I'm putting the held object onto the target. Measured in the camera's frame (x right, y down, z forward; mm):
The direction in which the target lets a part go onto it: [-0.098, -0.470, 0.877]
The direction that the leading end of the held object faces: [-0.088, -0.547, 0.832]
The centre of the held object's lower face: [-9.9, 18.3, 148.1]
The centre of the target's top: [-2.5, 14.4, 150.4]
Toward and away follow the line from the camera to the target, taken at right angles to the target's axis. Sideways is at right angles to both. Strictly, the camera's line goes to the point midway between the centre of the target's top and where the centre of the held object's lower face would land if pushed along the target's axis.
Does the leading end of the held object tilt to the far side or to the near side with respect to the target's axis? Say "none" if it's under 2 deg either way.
Near side
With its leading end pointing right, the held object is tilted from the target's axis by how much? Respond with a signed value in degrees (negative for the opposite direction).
1
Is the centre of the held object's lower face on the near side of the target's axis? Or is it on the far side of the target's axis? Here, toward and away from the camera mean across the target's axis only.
Far side
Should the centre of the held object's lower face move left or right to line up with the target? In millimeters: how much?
Right, 7.8 mm
